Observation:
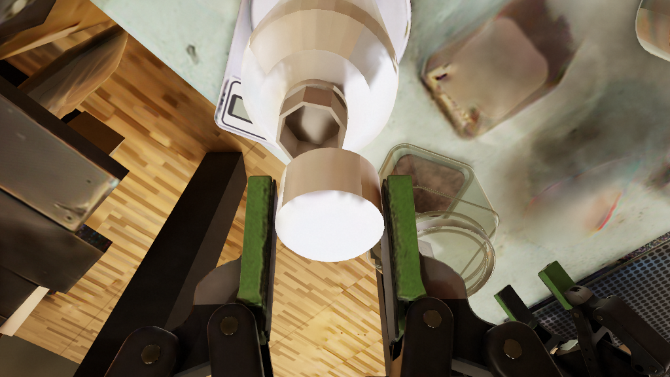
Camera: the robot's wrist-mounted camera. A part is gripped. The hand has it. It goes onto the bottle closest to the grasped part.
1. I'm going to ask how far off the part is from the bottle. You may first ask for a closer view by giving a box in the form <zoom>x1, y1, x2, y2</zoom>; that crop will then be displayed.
<zoom>210, 70, 450, 310</zoom>
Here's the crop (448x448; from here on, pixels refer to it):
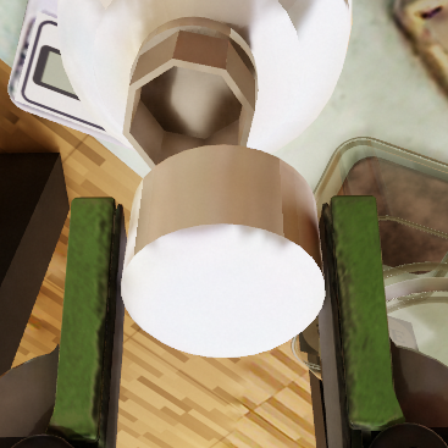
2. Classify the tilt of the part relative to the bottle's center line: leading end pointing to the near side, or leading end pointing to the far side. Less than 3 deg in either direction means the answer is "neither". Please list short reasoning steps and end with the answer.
Leading end at (224, 215)
20 mm back along its center line: (223, 303)
If it were straight, that would be at (221, 284)
The difference has a component of 20.0 px to the far side
At about 4.94 px/mm, that's 20.0 / 4.94 = 4.0 mm
Its rear end leans asin(4.0 / 20) = 12° that way, so its leading end points to the near side
=> near side
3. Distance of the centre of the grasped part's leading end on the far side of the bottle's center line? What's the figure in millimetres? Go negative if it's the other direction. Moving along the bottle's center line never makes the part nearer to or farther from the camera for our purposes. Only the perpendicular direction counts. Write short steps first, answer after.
Leading end at (224, 215), bottle at (188, 123)
Gap along the axis ≈ 25.8 mm
Pushed straight on, it lands at (227, 148)
Its miss has a component of 21.6 px to the far side
Scale that way ≈ 4.36 px/mm
Offset = 21.6 / 4.36 = 5.0 mm
=> 5.0
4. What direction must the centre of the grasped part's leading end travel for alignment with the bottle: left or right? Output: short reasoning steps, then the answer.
Leading end at (224, 215), bottle at (188, 123)
Gap along the axis ≈ 25.8 mm
Pushed straight on, it lands at (227, 148)
Its miss has a component of 41.7 px right
Scale that way ≈ 4.87 px/mm
Offset = 41.7 / 4.87 = 8.6 mm
=> left
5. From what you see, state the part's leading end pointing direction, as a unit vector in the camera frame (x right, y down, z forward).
[0.00, -0.71, 0.71]
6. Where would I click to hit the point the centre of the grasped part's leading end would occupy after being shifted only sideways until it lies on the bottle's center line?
(178, 187)
